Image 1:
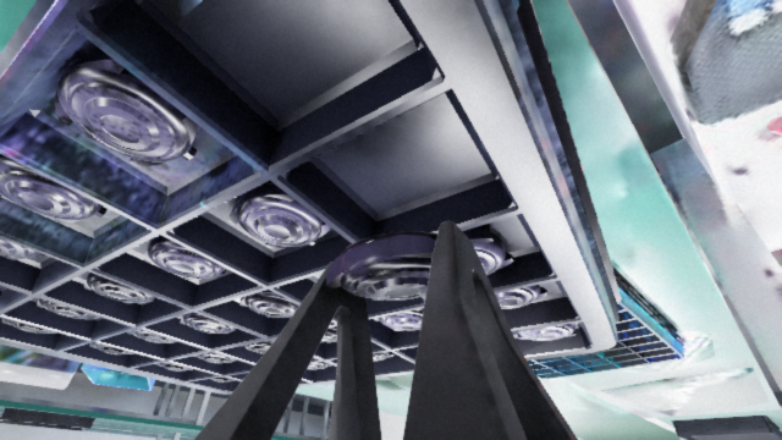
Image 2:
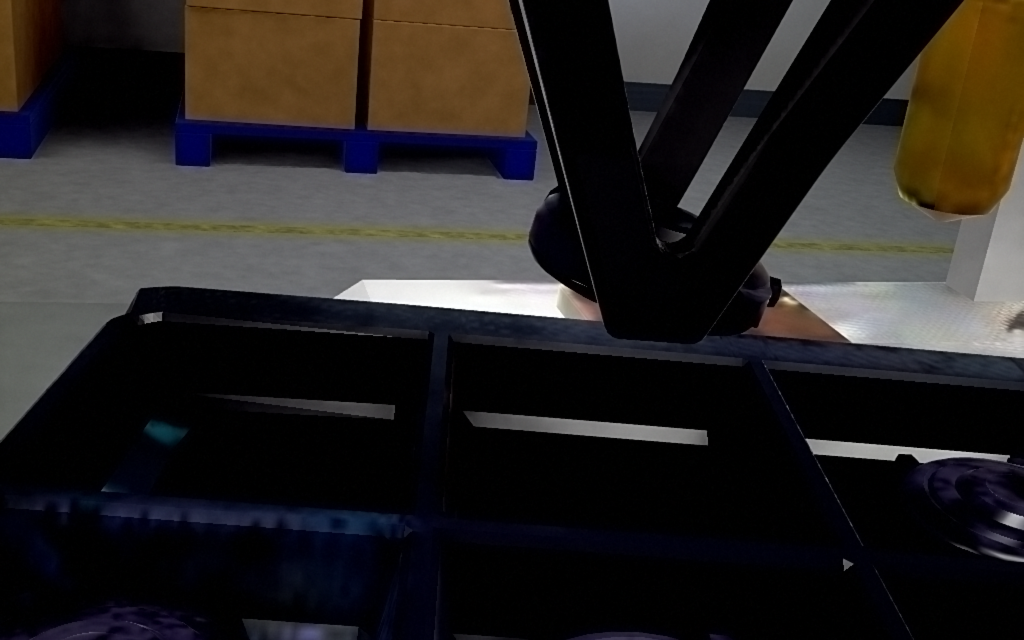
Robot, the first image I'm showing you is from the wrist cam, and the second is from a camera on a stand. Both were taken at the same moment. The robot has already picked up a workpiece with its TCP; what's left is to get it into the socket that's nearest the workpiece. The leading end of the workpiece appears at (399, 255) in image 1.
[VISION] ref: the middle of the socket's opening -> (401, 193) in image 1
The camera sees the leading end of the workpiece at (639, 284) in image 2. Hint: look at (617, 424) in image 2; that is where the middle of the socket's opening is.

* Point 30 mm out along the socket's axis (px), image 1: (399, 265)
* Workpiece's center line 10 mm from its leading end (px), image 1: (402, 285)
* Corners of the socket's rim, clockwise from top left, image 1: (275, 177), (451, 89), (518, 209), (372, 254)
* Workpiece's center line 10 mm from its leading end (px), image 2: (660, 228)
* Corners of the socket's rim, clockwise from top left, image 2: (450, 333), (746, 359), (843, 547), (436, 515)
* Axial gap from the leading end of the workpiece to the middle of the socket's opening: 26.1 mm
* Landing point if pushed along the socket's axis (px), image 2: (618, 425)
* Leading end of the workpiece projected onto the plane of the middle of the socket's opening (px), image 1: (401, 194)
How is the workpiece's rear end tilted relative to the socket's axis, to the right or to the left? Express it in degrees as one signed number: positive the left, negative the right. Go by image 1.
-7
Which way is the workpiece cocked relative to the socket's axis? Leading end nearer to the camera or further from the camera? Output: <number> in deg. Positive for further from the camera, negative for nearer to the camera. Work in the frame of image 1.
-9
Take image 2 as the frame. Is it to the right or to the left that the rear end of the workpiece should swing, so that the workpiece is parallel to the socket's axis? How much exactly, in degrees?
11° left
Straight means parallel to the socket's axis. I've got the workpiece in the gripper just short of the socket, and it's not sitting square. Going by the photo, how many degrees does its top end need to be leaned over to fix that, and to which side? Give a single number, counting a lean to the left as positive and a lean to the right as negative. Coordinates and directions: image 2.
11°
